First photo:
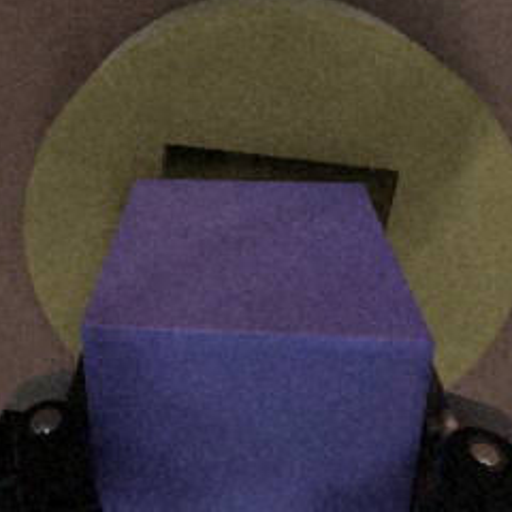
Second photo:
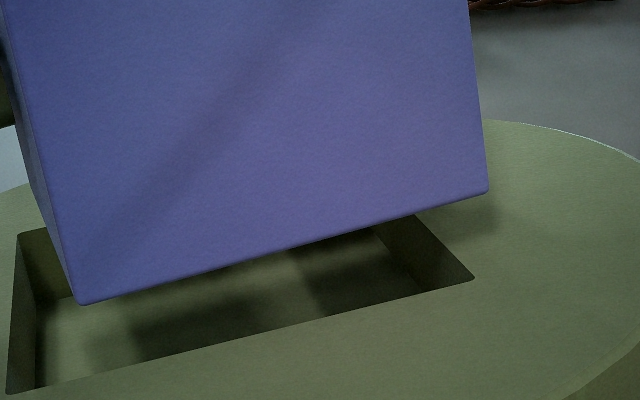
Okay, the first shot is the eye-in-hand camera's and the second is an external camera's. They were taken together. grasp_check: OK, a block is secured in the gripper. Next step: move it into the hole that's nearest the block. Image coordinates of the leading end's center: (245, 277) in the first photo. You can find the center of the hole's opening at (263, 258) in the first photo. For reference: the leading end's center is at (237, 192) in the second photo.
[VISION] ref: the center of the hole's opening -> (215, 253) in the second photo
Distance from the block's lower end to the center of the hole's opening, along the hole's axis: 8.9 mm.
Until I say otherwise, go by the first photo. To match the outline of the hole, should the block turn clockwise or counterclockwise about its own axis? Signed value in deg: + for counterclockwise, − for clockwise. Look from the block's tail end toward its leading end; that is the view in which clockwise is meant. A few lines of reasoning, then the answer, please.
Across its leading end, its midline runs from (140, 273) to (354, 281)
Matched to the hole, that would run from (140, 263) to (352, 291)
So it's rolled about 7° counterclockwise
So: -7

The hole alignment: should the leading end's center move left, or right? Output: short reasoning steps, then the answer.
Leading end at (245, 277), hole at (263, 258)
Gap along the axis ≈ 8.9 mm
Pushed straight in, it lands at (244, 259)
Its miss has a component of 18.9 px left
Scale that way ≈ 3.39 px/mm
Offset = 18.9 / 3.39 = 5.6 mm
So: Right

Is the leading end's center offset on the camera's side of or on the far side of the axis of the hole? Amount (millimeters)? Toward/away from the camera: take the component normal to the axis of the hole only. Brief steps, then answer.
The first photo: leading end at (245, 277), hole at (263, 258)
The second photo: leading end at (237, 192), hole at (215, 253)
Let g be the gap along the axis, d the offset away from the first photo's camera, and s the offset to the right in the first photo
s ≈ -5.6 mm
In the first photo it looks 4.8 mm out along the axis: 0.54 g + 0.84 d + 0.02 s = 4.8
In the second photo it looks 8.8 mm out along the axis: 0.93 g + 0.35 d - 0.09 s = 8.8
Solving: g = 8.9 mm, d = 0.1 mm
So: 0.1 mm to the far side

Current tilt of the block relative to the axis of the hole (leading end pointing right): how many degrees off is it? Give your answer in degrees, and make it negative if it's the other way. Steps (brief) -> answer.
Leading end at (245, 277)
50 mm back along its center line: (248, 420)
If it were straight, that would be at (248, 419)
The difference has a component of 0.8 px left
At about 4.93 px/mm, that's 0.8 / 4.93 = 0.2 mm
Its tail end leans asin(0.2 / 50) = 0° that way
So: 0

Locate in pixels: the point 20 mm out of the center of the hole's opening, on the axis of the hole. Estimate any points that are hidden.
(267, 300)

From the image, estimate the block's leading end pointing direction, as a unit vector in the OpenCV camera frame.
[0.11, -0.35, 0.93]

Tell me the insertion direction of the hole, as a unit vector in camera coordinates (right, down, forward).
[0.11, -0.34, 0.93]

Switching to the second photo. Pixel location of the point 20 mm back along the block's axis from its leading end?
(213, 71)

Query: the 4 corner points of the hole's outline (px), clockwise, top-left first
(17, 233), (357, 156), (477, 279), (4, 396)

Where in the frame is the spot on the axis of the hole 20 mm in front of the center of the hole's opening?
(191, 135)

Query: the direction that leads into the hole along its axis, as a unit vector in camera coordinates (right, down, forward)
[0.16, 0.93, 0.33]

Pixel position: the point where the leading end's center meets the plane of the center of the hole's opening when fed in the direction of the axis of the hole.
(247, 243)
